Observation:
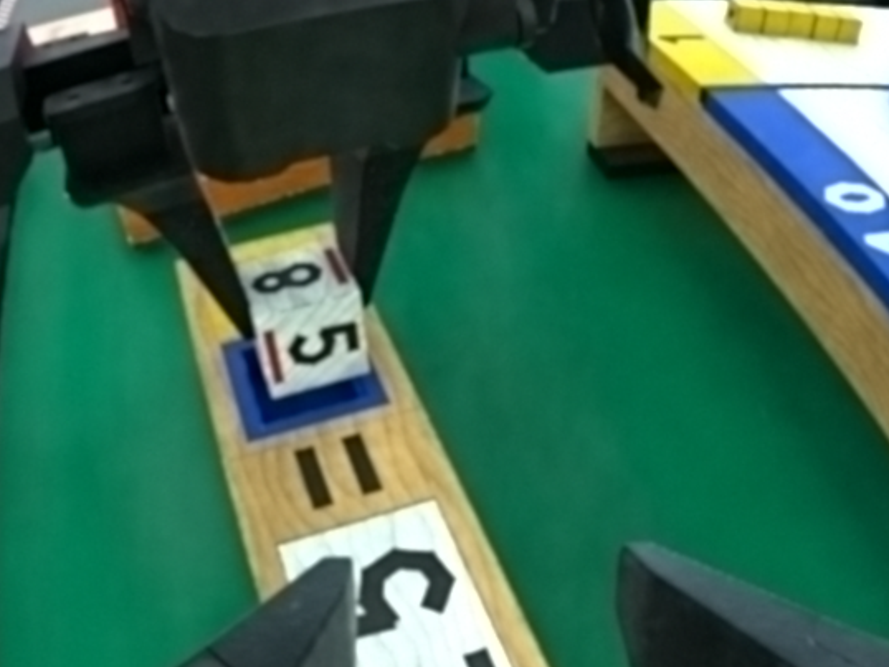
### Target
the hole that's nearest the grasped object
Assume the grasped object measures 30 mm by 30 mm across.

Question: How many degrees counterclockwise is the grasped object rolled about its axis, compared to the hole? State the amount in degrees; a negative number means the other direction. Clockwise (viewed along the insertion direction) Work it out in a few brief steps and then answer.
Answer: Across its bottom, its midline runs from (263, 367) to (356, 342)
Matched to the hole, that would run from (263, 368) to (356, 342)
So it's rolled about 1° clockwise
So: -1
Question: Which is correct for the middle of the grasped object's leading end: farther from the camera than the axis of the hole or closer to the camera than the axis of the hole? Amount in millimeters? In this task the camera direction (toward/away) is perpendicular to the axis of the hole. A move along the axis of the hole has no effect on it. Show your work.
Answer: Bottom at (310, 355), hole at (301, 372)
Gap along the axis ≈ 2.6 mm
Pushed straight in, it lands at (310, 361)
Its miss has a component of 9.5 px farther from the camera
Scale that way ≈ 2.29 px/mm
Offset = 9.5 / 2.29 = 4.1 mm
So: 4.1 mm farther
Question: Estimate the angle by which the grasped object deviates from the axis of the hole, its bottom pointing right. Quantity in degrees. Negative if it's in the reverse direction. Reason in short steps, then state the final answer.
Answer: Bottom at (310, 355)
30 mm back along its center line: (295, 276)
If it were straight, that would be at (299, 280)
The difference has a component of 3.3 px left
At about 3.51 px/mm, that's 3.3 / 3.51 = 0.9 mm
Its top leans asin(0.9 / 30) = 2° that way, so its bottom points right
So: 2
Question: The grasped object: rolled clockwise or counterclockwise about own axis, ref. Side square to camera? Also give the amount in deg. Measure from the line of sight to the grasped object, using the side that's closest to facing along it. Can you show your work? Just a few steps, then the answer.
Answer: Across its bottom, its midline runs from (263, 367) to (356, 342)
Square to the camera, that would run from (262, 364) to (357, 346)
So it's rolled about 7° counterclockwise
So: 7 deg counterclockwise
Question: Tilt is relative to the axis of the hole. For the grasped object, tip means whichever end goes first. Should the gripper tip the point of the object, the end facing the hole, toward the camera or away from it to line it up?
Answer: Away from it
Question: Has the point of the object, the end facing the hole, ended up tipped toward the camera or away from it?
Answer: Toward the camera
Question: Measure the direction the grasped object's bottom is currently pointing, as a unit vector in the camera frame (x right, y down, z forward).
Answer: [0.07, 0.70, 0.71]
